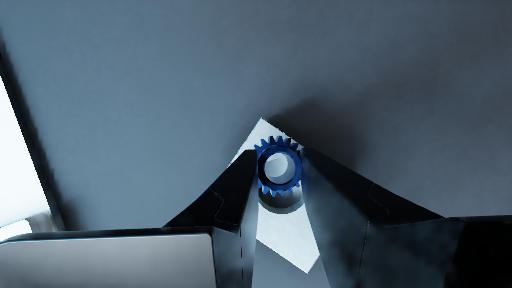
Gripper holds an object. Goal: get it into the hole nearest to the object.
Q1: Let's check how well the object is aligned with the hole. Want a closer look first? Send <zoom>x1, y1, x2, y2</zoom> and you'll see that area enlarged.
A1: <zoom>200, 80, 360, 240</zoom>
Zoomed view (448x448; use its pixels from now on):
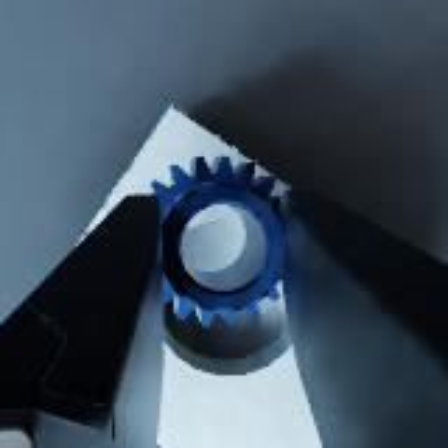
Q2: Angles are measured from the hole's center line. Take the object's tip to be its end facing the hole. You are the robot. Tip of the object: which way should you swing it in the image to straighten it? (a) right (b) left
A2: a
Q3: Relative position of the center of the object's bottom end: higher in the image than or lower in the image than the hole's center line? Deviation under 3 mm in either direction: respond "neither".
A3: higher
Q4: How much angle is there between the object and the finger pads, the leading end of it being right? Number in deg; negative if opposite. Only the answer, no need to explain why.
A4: 0.2
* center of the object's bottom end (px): [209, 235]
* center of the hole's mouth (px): [228, 297]
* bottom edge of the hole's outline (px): [228, 376]
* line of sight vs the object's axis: 6.5°
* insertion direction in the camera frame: [0.03, -0.01, 1.00]
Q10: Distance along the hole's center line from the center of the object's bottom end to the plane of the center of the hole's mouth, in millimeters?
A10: Hard to tell when looking along the axis: probably 2 to 17 mm. A side view would settle it.
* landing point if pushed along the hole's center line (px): [206, 228]
